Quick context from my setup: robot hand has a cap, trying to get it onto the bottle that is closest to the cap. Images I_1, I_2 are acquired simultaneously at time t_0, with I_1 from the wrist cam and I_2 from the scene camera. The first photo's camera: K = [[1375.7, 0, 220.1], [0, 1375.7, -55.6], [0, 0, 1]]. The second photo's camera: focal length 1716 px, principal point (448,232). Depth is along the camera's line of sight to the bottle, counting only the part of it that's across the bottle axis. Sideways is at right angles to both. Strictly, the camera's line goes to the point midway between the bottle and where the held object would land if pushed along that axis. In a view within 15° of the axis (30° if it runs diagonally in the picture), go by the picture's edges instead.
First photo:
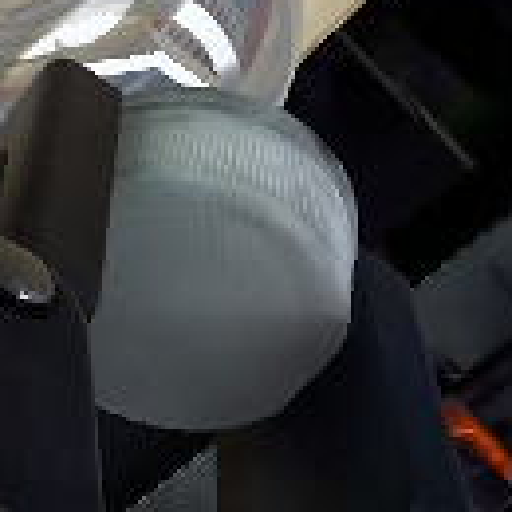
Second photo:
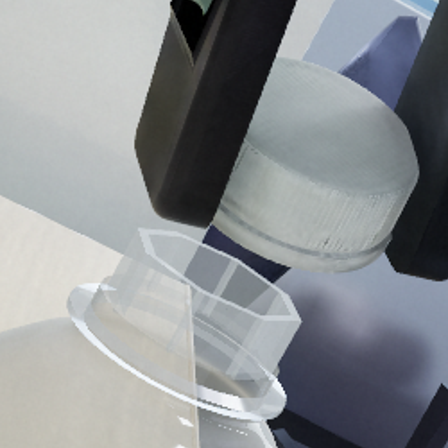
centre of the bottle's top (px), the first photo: (125,163)
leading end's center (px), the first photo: (196,219)
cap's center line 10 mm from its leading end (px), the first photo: (184,294)
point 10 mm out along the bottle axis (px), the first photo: (146,211)
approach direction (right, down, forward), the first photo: [-0.25, -0.29, 0.92]
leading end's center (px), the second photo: (284,196)
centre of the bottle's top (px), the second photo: (219,274)
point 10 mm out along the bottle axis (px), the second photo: (257,206)
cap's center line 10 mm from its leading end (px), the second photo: (315,136)
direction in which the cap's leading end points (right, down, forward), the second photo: [-0.43, 0.73, 0.52]
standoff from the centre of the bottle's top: 1.22 cm
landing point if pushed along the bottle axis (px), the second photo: (239,277)
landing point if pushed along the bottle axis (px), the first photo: (167,160)
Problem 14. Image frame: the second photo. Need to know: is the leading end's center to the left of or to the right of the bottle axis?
right
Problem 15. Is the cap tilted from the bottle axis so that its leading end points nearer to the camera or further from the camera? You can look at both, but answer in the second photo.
further
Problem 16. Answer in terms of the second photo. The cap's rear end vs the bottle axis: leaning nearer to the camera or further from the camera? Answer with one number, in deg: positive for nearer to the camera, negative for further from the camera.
+22
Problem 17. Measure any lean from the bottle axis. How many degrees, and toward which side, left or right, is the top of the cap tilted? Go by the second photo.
2 degrees, left
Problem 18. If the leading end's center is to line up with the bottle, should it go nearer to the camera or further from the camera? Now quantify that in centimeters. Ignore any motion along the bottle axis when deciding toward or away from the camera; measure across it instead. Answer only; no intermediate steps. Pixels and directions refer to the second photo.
0.35 cm nearer
